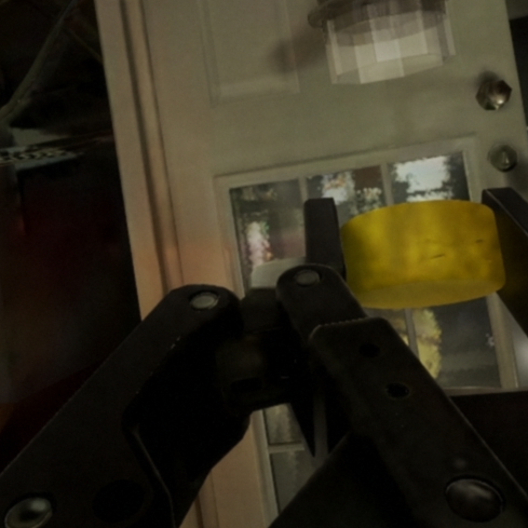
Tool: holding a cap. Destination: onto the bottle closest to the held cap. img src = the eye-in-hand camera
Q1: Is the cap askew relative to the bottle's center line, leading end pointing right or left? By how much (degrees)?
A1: right, 0.9°
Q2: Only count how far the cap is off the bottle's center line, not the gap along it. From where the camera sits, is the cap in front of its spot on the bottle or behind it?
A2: in front
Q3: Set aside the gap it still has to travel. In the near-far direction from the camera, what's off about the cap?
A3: It's too near the camera.
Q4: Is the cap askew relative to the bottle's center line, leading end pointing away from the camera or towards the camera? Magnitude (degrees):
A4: away, 18.7°
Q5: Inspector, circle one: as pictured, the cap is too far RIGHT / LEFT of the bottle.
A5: Left
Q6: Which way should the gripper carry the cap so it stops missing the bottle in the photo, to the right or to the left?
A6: It should carry it to the right.
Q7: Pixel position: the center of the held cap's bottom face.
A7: (415, 223)
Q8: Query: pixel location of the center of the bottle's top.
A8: (392, 70)
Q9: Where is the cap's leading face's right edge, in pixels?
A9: (494, 213)
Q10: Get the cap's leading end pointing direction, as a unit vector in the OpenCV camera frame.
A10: [-0.06, -0.93, 0.36]
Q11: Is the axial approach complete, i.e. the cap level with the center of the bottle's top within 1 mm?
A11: no
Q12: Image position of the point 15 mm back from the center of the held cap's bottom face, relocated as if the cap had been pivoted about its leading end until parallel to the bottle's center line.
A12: (426, 289)
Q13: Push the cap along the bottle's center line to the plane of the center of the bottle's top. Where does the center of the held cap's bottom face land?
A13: (389, 69)
